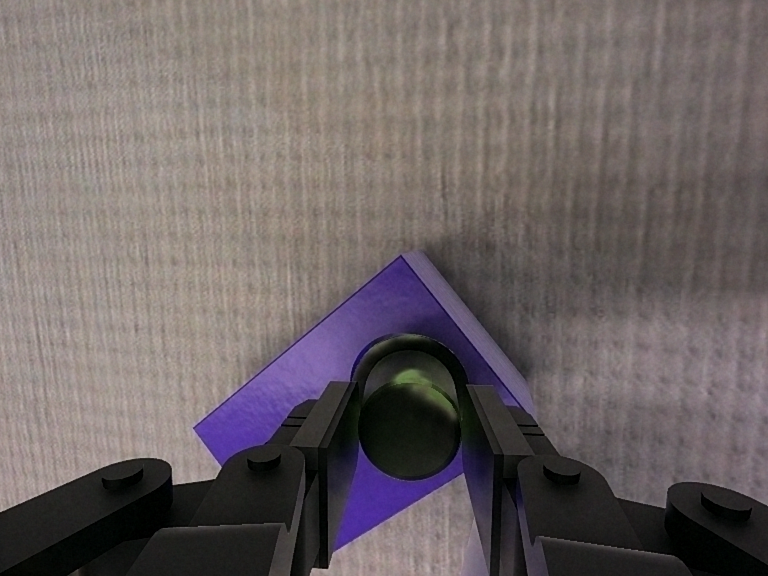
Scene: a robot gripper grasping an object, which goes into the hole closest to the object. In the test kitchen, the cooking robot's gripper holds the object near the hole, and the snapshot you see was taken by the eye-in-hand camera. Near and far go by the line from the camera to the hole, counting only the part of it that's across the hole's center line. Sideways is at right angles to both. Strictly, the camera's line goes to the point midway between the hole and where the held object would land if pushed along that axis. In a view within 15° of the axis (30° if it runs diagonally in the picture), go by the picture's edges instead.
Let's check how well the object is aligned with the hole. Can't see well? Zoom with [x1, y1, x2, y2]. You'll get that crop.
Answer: [350, 250, 580, 480]
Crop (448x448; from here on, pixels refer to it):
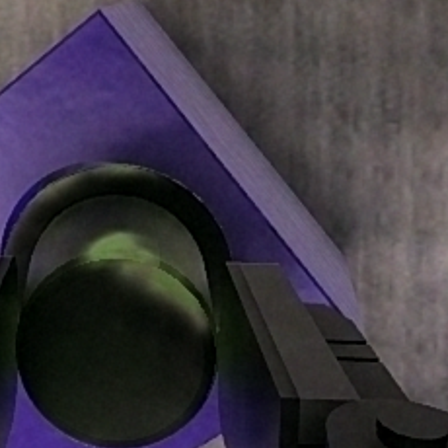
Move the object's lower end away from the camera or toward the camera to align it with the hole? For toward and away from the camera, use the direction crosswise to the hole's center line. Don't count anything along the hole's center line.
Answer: Away
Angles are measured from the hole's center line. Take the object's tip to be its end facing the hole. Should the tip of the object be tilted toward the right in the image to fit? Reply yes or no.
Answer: yes
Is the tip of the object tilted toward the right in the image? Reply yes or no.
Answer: no
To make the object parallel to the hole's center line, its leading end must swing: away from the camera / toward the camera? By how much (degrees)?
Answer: Toward, 8°
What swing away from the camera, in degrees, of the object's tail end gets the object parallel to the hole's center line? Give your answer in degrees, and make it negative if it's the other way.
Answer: 8
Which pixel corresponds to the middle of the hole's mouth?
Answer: (105, 269)
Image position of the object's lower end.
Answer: (116, 276)
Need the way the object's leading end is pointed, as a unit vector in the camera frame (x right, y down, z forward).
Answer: [0.06, -0.07, 1.00]
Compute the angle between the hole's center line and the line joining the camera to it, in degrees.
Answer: 24°
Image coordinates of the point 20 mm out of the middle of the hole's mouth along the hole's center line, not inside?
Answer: (77, 319)
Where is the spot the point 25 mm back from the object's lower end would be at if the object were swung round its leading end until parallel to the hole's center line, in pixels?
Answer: (78, 354)
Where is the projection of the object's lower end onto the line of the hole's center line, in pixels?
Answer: (88, 300)
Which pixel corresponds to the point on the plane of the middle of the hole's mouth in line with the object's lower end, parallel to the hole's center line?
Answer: (131, 247)
